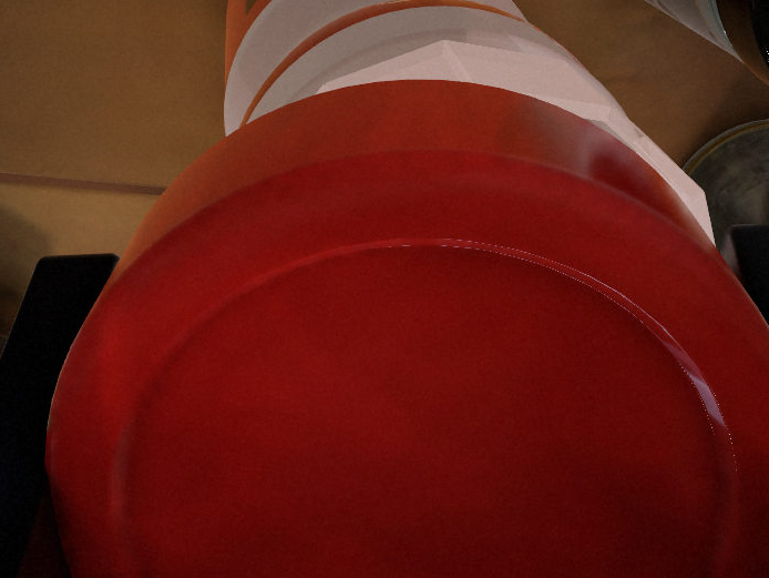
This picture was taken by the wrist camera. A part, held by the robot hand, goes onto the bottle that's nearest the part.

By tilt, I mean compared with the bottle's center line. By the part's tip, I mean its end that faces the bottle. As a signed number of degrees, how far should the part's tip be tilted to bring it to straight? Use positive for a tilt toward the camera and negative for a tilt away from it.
+4°
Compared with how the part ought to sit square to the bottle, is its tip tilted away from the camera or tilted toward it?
Away from the camera
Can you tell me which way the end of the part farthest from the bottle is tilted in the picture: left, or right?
Left
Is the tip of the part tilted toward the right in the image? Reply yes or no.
yes
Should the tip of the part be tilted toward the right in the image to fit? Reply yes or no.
no
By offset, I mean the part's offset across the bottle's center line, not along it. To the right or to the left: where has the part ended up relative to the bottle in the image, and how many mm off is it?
To the left, 7.2 mm
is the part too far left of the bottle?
yes
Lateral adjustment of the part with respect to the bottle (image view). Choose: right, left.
Right
